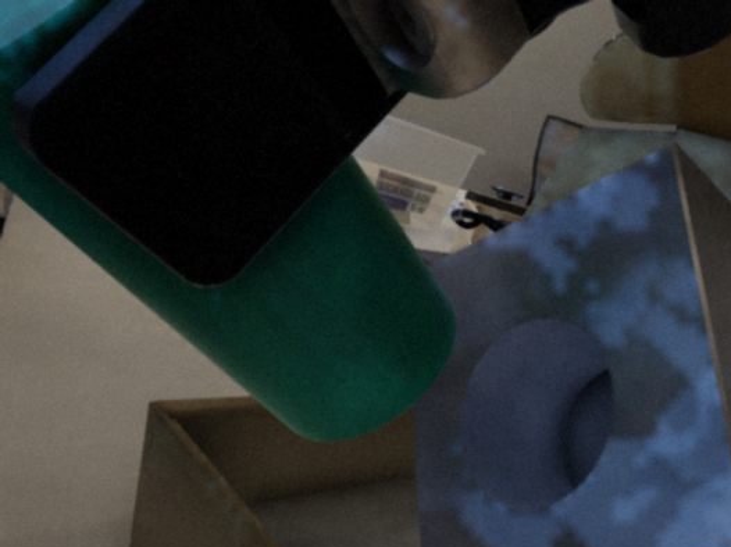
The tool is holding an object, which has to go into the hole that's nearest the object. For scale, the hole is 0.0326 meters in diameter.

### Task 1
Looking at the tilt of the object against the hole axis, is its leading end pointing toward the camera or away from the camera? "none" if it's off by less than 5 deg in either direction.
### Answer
Away
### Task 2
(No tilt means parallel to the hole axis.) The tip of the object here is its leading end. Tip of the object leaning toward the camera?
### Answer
No
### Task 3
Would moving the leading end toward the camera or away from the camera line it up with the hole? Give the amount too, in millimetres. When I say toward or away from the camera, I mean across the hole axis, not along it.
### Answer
16.7 mm toward
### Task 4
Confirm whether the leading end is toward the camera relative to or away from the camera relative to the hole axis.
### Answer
Away
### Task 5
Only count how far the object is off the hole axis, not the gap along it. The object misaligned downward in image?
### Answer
No
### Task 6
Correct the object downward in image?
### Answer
Yes
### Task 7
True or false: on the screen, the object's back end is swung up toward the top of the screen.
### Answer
True
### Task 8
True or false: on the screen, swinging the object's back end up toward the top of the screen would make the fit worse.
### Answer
True
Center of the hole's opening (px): (530, 412)
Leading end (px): (366, 356)
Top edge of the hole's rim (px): (557, 319)
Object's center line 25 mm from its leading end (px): (266, 243)
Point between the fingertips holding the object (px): (53, 165)
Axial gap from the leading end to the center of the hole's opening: 23.1 mm
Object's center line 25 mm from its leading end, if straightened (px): (217, 313)
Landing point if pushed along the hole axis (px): (463, 385)
